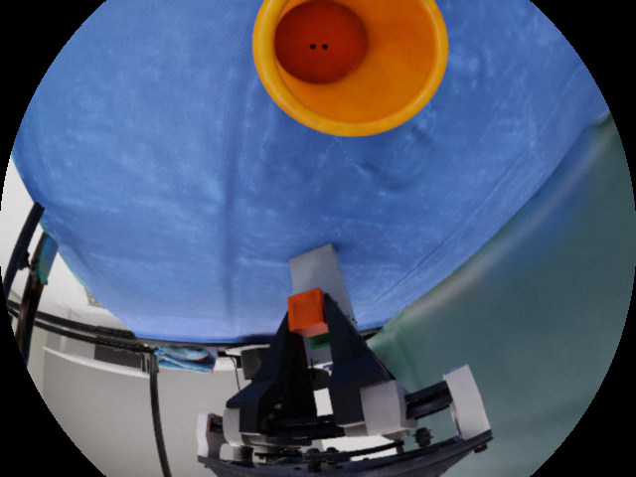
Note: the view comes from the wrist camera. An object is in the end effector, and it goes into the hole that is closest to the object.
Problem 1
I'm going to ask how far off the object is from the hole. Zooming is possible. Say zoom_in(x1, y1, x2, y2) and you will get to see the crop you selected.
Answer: zoom_in(290, 250, 390, 350)
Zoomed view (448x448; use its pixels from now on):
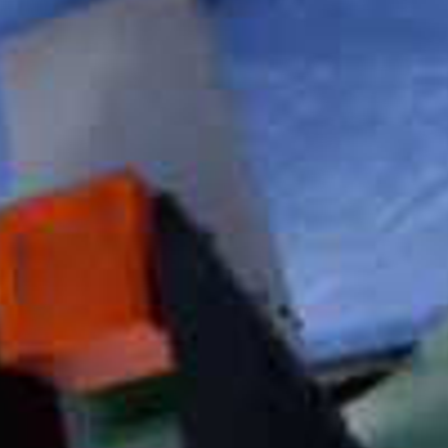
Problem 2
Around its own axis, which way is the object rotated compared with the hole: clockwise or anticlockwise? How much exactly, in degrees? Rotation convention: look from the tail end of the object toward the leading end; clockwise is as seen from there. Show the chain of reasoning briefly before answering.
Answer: Across its leading end, its midline runs from [126, 238] to [143, 377]
Matched to the hole, that would run from [122, 239] to [147, 376]
So it's rolled about 3° clockwise
Answer: 3 degrees clockwise
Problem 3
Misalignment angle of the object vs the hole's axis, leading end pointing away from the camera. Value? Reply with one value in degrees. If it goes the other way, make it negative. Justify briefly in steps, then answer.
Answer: Leading end at [134, 306]
20 mm back along its center line: [77, 273]
If it were straight, that would be at [86, 281]
The difference has a component of 12.3 px further from the camera
At about 5.98 px/mm, that's 12.3 / 5.98 = 2.1 mm
Its tail end leans asin(2.1 / 20) = 6° that way, so its leading end points nearer to the camera
Answer: -6
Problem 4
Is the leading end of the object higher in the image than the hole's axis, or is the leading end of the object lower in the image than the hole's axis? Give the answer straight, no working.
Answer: higher
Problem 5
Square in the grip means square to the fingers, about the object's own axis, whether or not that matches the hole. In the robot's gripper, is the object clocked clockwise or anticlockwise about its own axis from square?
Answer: clockwise
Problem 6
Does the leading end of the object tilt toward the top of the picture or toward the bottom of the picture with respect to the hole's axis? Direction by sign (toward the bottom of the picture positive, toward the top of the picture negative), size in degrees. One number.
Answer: +1
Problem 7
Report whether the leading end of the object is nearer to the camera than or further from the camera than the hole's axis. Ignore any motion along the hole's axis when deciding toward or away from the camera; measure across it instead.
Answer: nearer
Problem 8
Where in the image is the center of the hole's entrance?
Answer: [158, 350]
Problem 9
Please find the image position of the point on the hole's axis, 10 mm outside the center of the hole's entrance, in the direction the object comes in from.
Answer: [140, 342]
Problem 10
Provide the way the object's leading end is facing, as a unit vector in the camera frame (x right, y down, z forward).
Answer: [0.44, 0.54, 0.72]
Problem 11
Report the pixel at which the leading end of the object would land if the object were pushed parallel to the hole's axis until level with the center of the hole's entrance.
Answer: [186, 332]
